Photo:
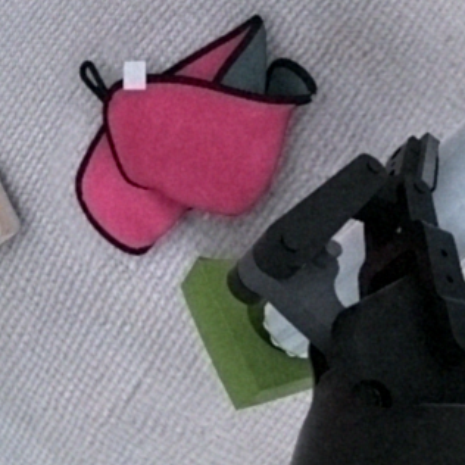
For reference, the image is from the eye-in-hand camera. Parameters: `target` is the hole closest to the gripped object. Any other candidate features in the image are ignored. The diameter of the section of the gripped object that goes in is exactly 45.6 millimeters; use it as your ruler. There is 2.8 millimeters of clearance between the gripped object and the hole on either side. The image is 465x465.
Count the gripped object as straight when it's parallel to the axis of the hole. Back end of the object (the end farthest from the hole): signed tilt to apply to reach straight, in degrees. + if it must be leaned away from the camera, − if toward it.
9°

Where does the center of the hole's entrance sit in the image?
[284, 319]

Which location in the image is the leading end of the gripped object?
[296, 325]

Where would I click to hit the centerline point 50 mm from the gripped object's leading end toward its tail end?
[339, 293]

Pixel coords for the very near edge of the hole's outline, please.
[262, 339]

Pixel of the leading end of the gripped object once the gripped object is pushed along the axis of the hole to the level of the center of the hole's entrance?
[292, 329]

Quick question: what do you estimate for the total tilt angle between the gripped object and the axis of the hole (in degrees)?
10°
